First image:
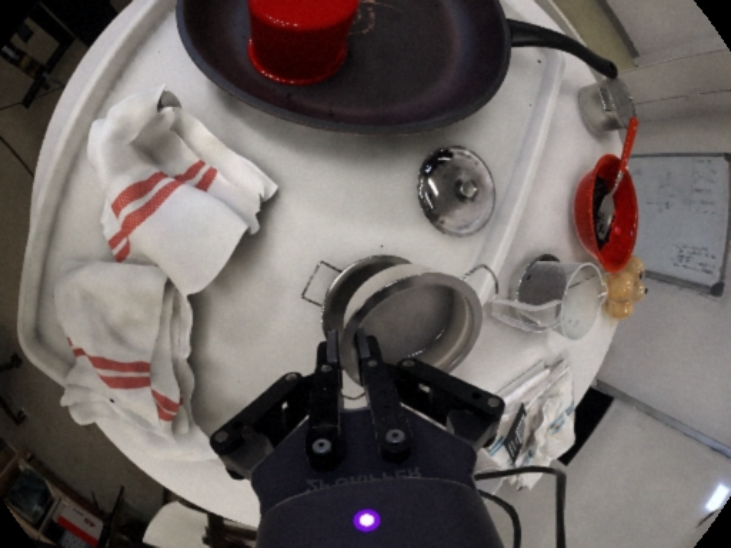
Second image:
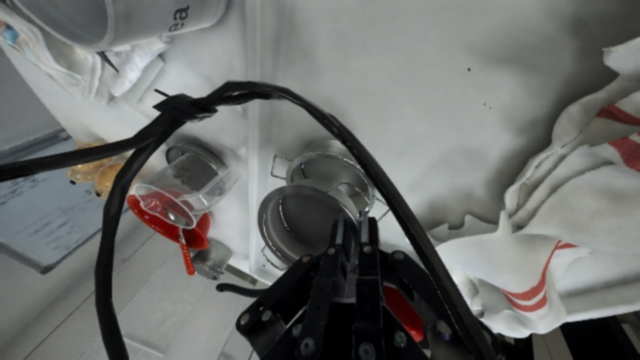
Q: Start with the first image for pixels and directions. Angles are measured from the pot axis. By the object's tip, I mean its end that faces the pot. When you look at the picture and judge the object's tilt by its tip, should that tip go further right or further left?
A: The tip should go further left.
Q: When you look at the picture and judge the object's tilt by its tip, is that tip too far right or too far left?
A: The tip is too far right.
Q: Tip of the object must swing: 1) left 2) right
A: 1
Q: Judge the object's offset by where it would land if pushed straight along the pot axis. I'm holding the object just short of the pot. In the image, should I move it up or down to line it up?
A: down
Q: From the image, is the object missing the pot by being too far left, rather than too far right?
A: No
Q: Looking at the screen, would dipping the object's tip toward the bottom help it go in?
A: Yes
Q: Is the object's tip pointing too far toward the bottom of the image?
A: No
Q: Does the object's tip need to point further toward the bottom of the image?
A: Yes
